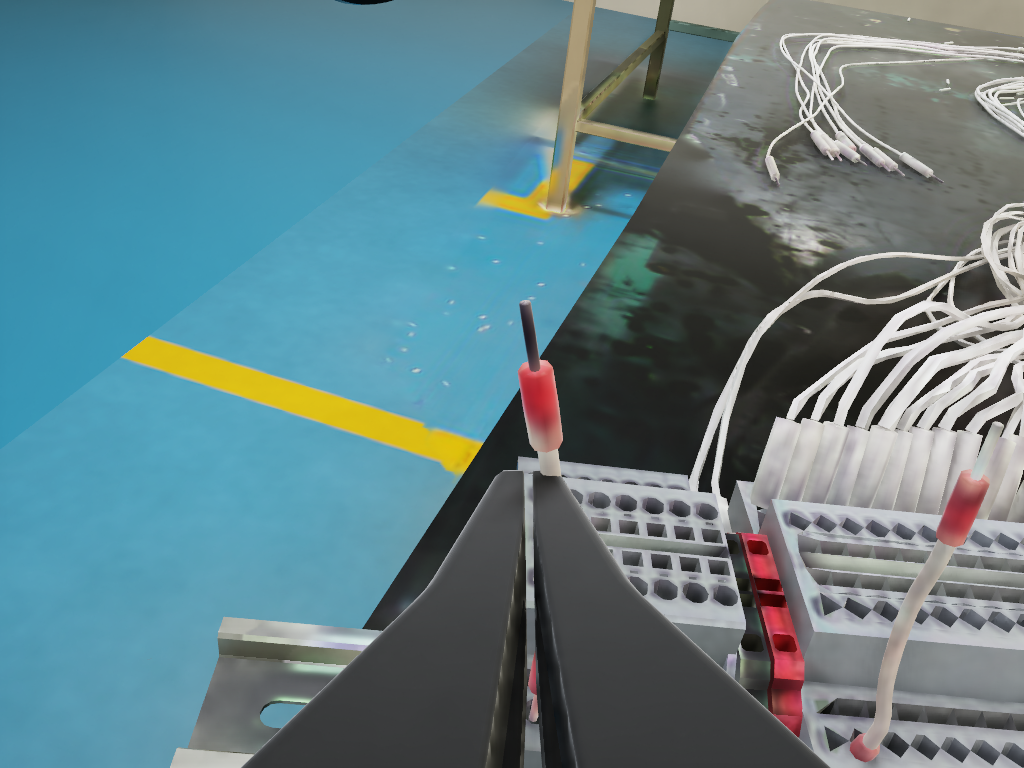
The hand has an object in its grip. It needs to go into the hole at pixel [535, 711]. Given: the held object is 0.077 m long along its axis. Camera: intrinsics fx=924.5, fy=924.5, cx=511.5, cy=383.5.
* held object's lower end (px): (534, 718)
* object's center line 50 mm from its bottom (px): (523, 486)
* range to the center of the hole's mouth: 15.5 cm
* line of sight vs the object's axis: 32°
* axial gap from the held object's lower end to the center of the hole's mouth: 1.5 mm
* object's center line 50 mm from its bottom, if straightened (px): (581, 467)

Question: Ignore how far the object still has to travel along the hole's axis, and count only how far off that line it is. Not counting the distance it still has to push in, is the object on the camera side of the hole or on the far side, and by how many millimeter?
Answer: On the camera side, 2.4 mm.

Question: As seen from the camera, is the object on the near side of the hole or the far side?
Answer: near

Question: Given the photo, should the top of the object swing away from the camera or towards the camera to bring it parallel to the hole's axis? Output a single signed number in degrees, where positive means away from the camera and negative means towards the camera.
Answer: 6

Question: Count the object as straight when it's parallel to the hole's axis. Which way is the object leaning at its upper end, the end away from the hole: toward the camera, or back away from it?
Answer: Toward the camera

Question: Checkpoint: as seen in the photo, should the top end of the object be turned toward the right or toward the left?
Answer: right

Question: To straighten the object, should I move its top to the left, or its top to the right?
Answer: Top to the right
